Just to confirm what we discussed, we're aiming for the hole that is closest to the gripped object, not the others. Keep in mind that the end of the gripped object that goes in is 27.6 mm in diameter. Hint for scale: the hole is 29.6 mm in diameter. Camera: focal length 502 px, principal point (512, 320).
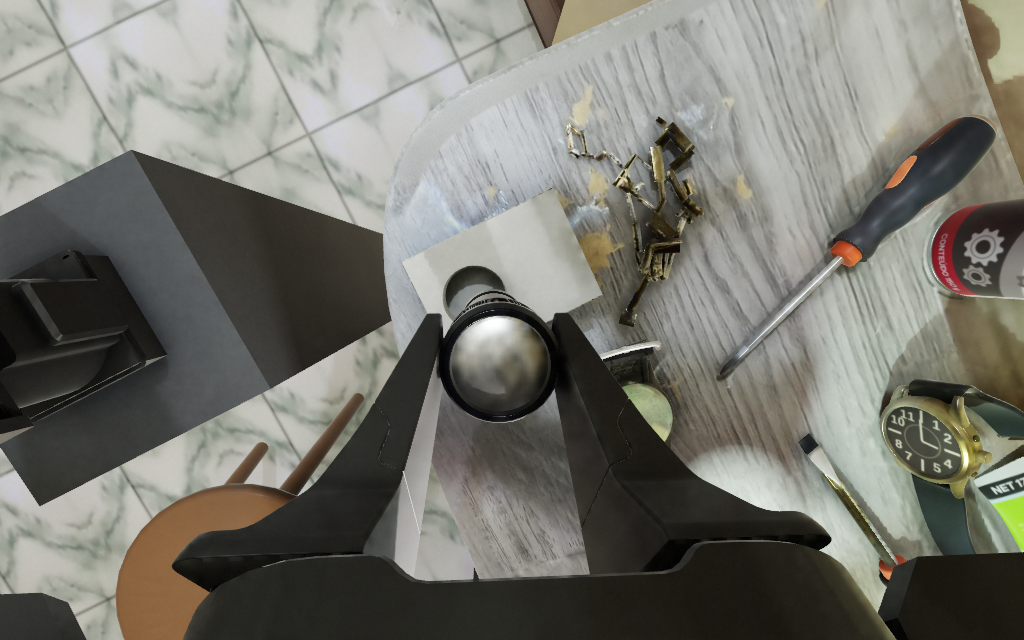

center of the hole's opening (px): (474, 297)
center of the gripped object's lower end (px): (492, 319)
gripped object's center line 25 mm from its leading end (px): (494, 326)
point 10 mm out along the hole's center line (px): (474, 299)
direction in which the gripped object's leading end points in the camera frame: [-0.06, -0.11, 0.99]
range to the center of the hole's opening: 23.1 cm

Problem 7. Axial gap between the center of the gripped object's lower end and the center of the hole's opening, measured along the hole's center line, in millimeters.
Unclear when looking along the axis: about 0 to 8 mm. A look from the side would help.
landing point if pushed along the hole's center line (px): (492, 318)
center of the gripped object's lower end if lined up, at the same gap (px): (474, 298)

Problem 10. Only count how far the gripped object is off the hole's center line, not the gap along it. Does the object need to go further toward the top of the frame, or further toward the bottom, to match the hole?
Further toward the top

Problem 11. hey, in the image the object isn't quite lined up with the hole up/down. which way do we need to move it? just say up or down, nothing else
up

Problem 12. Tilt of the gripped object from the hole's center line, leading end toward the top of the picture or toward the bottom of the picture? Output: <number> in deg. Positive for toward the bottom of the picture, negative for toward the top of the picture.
-1

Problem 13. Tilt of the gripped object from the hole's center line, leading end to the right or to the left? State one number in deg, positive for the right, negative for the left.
0
